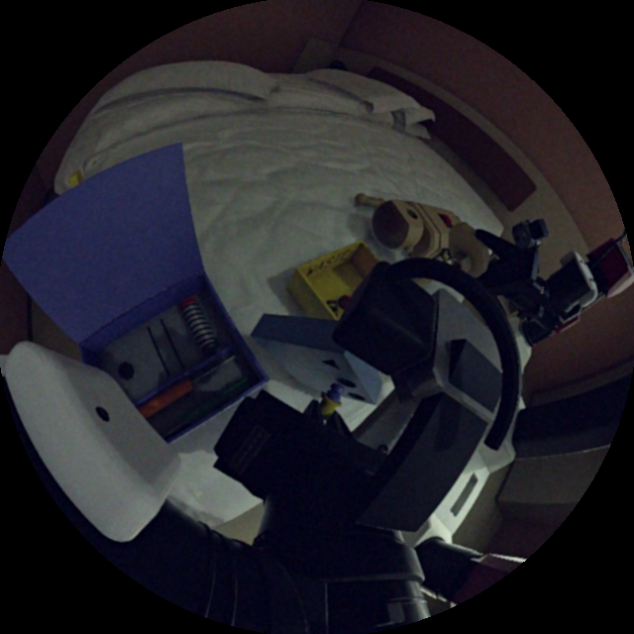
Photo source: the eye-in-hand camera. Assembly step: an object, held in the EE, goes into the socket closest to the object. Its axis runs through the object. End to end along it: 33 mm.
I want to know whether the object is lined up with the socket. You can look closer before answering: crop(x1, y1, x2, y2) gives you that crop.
crop(280, 350, 380, 450)
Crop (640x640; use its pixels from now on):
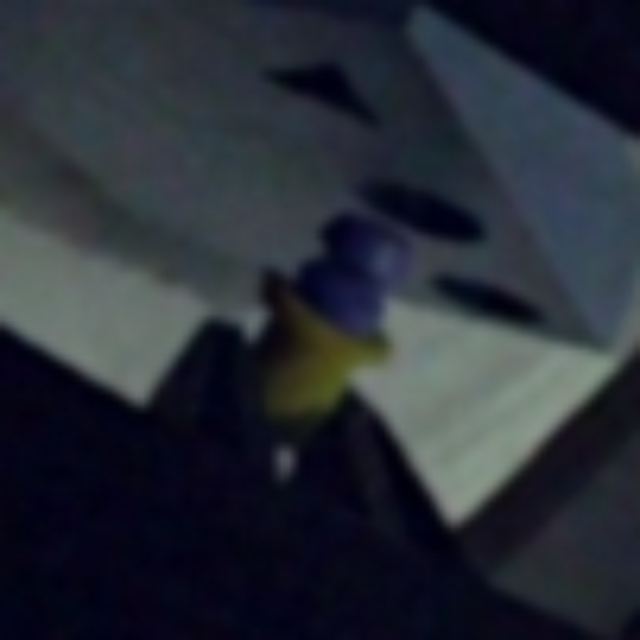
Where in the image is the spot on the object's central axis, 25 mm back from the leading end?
x=285, y=382
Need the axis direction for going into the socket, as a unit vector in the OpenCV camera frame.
[0.40, -0.78, 0.48]
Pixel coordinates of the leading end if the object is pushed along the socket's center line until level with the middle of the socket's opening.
x=396, y=187
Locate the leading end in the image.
x=379, y=228
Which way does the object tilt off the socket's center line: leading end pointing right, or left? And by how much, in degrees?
right, 8.6°
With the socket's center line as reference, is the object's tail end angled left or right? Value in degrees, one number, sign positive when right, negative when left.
-8.6
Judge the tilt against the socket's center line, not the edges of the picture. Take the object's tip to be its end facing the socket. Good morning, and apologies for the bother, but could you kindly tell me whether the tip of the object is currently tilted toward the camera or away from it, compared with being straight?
Toward
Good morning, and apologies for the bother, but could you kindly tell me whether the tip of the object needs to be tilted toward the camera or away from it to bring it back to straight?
Away
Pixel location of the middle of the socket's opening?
x=418, y=212
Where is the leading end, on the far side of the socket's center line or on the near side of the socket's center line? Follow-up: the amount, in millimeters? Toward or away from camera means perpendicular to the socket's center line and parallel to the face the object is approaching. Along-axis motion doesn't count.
Hard to tell from this view: probably between 16.0 mm to the near side and 2.0 mm to the near side. A closer look or another angle would help.
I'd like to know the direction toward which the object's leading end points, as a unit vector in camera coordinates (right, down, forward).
[0.49, -0.87, 0.06]
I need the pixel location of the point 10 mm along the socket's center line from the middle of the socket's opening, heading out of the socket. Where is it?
x=392, y=277
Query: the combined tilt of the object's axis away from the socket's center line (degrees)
25.9°
